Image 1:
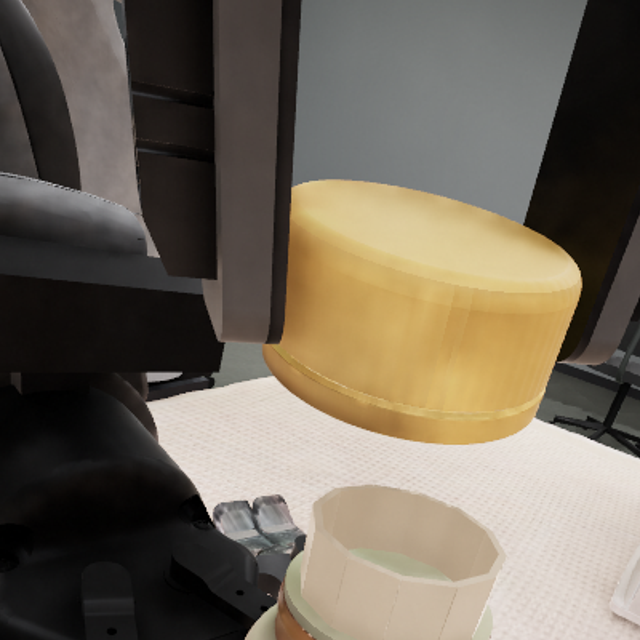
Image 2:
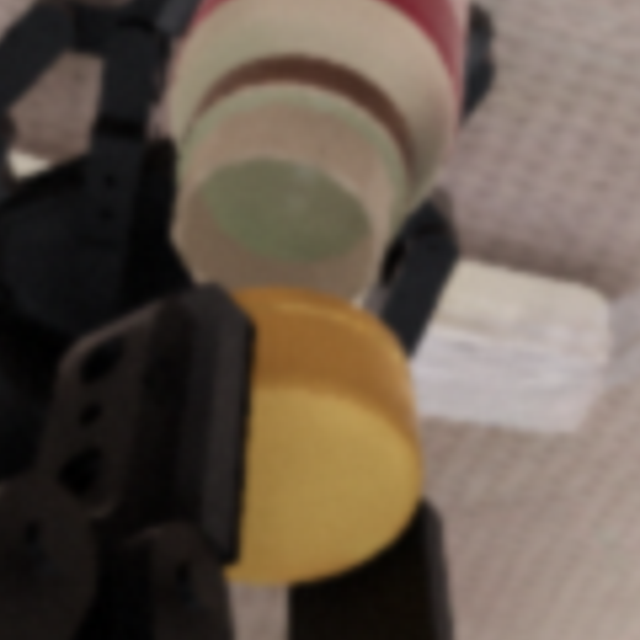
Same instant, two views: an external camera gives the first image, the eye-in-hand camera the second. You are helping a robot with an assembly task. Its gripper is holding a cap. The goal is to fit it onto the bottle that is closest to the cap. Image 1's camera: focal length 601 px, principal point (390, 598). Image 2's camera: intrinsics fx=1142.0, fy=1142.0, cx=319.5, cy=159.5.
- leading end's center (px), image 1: (403, 369)
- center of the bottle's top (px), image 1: (411, 529)
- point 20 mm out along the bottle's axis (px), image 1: (446, 415)
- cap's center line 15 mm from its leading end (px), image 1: (428, 255)
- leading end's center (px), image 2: (271, 393)
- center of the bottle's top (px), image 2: (278, 239)
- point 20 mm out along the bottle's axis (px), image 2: (255, 326)
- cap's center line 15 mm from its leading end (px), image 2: (274, 477)
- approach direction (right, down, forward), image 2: [0.13, -0.56, 0.82]
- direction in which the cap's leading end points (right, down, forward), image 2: [-0.06, -0.56, 0.83]
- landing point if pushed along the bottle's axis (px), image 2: (297, 278)
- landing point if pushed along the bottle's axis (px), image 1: (364, 522)
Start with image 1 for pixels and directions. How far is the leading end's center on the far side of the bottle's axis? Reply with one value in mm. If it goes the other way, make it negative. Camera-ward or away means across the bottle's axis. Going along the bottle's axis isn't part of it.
-2.2
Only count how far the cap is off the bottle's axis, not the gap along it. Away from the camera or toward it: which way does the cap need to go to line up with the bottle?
away
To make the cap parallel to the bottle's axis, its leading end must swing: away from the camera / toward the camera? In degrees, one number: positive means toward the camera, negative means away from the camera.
11
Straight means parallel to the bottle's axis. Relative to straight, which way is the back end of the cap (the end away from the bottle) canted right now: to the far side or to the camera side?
Camera side
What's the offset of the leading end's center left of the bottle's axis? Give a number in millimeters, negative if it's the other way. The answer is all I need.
7.9
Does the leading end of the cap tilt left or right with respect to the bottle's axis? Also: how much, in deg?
right, 1 degree
